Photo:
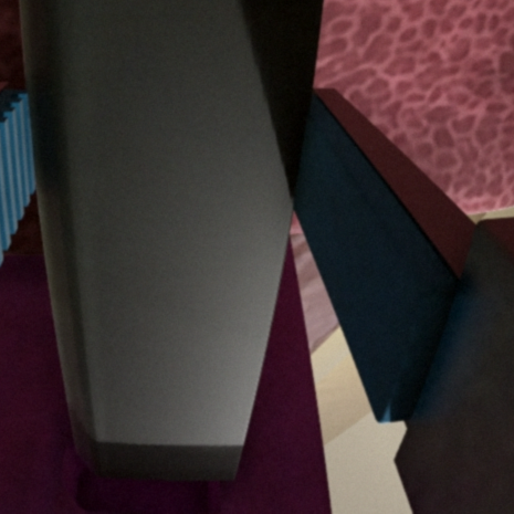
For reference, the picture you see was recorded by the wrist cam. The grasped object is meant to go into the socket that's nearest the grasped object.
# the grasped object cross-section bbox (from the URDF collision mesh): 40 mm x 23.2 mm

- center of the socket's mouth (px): [140, 470]
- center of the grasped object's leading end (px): [154, 443]
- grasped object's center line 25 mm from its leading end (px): [155, 390]
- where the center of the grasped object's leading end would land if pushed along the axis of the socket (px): [154, 450]
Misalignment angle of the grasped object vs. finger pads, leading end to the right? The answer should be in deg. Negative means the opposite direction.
0
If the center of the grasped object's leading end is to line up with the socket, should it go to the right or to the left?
left
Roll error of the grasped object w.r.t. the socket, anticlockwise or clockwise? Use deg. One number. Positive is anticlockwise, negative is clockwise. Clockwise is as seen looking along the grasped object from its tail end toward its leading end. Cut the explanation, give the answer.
-1
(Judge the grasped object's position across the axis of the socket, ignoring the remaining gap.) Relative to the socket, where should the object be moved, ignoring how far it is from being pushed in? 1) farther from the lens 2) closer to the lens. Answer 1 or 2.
2
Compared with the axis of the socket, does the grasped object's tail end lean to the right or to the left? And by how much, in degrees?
0 deg
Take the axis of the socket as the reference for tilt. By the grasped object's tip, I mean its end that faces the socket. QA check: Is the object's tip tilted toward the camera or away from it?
The tip is tilted 13° toward the camera.
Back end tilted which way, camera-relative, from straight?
Away from the camera.
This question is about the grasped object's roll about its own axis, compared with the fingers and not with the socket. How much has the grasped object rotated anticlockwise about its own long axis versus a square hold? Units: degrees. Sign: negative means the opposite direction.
0
